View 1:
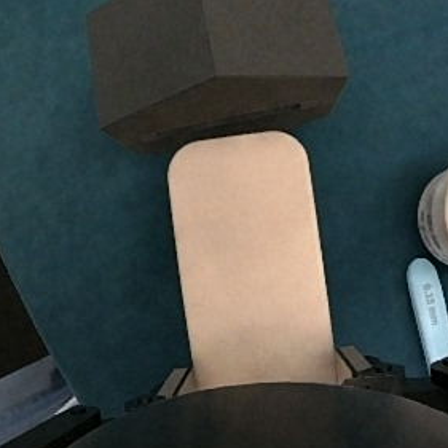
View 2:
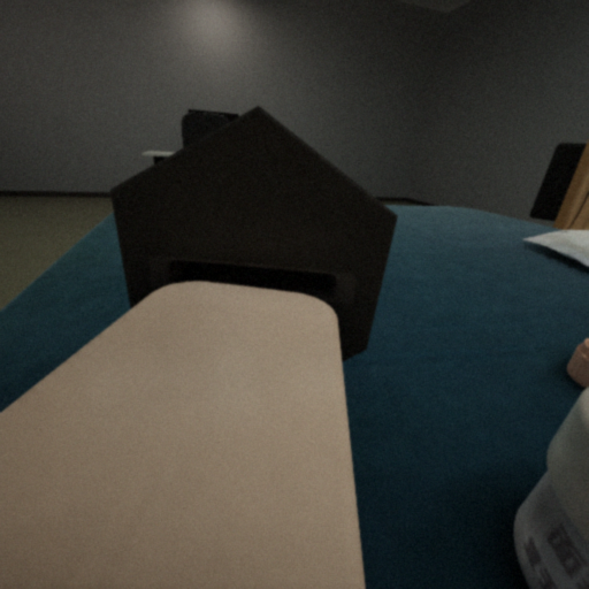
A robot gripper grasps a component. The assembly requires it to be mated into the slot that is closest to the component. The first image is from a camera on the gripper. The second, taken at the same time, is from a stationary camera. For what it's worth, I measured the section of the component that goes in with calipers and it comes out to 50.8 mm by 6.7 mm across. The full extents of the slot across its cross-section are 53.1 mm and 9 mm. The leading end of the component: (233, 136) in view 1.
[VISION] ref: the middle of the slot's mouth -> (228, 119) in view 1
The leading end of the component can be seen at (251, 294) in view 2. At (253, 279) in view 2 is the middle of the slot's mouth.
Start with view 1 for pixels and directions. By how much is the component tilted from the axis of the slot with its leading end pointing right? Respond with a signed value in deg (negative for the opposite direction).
4

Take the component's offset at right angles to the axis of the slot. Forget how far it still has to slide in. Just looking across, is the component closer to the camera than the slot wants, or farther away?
farther away

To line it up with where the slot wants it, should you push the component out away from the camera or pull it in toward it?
Pull in

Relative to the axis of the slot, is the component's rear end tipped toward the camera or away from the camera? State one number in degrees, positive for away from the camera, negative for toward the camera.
-1

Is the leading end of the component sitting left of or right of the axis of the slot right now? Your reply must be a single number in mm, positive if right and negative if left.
0.5

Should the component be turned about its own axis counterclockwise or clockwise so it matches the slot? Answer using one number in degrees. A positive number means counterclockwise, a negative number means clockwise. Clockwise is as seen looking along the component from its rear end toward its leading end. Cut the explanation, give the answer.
0
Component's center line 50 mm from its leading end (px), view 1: (251, 274)
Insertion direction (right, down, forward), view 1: [-0.21, -0.98, 0.03]
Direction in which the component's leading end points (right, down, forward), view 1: [-0.14, -0.99, 0.05]
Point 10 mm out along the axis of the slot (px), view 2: (248, 293)
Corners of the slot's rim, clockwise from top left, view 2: (167, 259), (338, 273), (334, 299), (170, 285)
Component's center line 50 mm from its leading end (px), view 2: (182, 430)
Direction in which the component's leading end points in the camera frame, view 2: [0.08, -0.41, 0.91]
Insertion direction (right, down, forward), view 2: [0.01, -0.44, 0.90]
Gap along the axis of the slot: 5.9 mm
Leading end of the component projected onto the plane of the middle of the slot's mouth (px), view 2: (254, 286)
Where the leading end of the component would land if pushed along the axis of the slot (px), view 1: (230, 121)

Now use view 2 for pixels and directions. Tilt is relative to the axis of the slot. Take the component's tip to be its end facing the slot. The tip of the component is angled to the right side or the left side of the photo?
It is angled to the right side.

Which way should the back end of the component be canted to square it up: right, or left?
It should be canted right.

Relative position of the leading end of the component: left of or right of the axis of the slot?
Right
